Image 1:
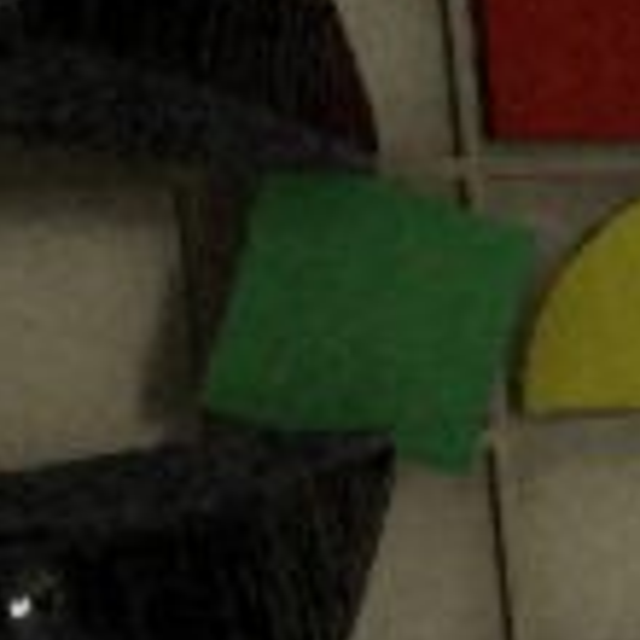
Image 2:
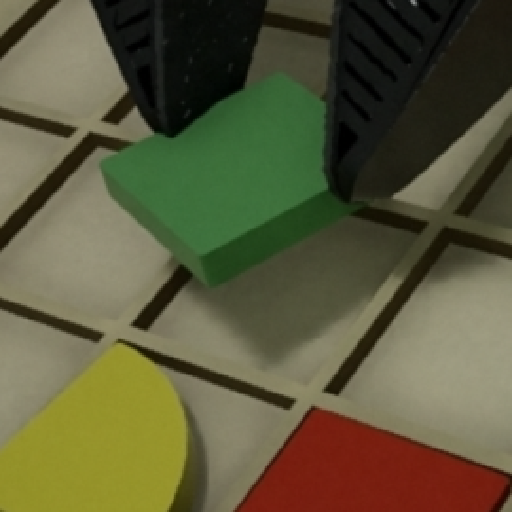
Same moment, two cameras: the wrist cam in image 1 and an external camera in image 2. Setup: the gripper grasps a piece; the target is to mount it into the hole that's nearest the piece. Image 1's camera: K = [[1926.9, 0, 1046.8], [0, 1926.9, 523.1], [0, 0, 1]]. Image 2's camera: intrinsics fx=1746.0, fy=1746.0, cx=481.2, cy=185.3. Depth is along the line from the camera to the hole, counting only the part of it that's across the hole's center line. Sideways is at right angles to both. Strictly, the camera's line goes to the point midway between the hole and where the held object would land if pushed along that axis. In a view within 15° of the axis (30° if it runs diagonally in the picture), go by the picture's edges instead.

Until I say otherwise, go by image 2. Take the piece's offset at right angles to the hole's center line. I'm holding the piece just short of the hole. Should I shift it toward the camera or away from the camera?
I should shift it toward the camera.
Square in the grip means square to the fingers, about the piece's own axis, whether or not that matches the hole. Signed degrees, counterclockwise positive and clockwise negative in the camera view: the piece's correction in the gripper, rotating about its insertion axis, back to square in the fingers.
18°
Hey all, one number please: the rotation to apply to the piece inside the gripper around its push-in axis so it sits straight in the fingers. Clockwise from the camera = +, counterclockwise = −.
-18°
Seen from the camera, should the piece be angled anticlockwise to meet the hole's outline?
Yes
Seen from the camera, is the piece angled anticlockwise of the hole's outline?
No
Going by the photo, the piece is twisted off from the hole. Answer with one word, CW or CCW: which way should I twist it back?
CCW
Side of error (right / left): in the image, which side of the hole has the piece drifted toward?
Right
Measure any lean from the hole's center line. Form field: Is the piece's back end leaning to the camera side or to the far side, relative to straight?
The back end leans 5° to the far side.
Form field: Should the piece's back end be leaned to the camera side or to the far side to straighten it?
The back end should be leaned 5° to the camera side.
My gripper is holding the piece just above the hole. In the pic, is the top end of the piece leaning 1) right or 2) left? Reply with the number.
1
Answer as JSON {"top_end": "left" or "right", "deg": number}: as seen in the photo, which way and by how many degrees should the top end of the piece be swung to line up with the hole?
{"top_end": "left", "deg": 7}
